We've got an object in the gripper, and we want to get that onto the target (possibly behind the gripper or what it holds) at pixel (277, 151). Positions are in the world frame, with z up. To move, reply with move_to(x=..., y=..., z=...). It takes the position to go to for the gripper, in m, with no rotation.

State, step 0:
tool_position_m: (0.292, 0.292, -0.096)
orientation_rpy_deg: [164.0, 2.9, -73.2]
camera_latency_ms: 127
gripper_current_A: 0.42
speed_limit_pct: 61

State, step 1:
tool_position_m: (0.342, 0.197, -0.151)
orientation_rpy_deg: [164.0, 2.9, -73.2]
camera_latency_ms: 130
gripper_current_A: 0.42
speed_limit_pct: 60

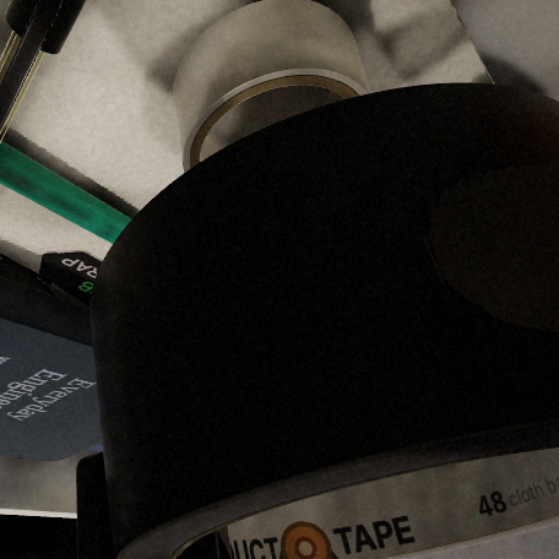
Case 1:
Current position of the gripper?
(0.342, 0.197, -0.151)

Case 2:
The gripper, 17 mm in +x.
move_to(x=0.359, y=0.197, z=-0.151)
